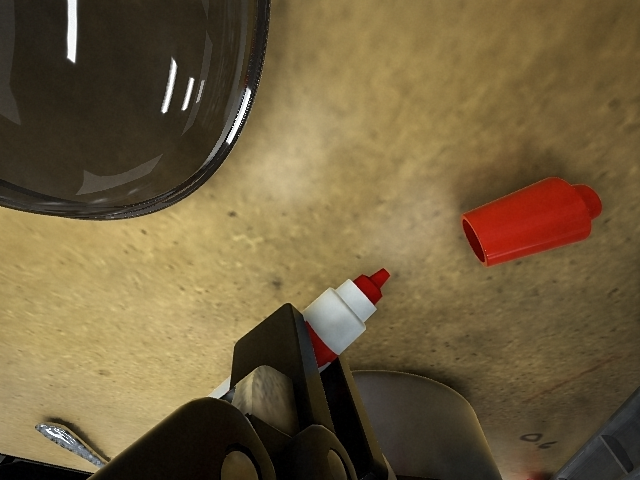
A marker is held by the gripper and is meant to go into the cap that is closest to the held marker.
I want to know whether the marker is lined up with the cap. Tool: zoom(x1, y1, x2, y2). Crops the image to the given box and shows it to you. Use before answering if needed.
zoom(250, 90, 530, 370)
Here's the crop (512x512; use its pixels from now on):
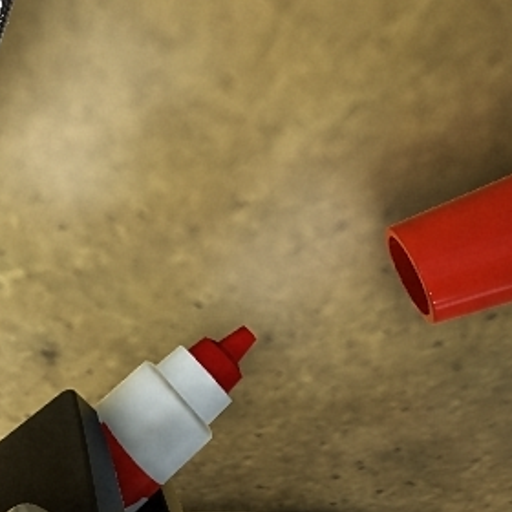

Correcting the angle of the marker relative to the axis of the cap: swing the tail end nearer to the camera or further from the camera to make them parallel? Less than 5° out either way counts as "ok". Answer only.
further
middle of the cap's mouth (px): [408, 275]
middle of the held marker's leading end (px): [249, 332]
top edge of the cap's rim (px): [389, 236]
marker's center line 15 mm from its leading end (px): [183, 393]
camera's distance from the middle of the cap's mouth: 8.8 cm
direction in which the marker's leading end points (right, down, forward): [0.75, -0.66, 0.06]
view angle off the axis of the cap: 80°
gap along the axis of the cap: 25.9 mm
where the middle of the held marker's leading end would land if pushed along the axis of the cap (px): [411, 275]
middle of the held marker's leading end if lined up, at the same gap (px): [250, 330]
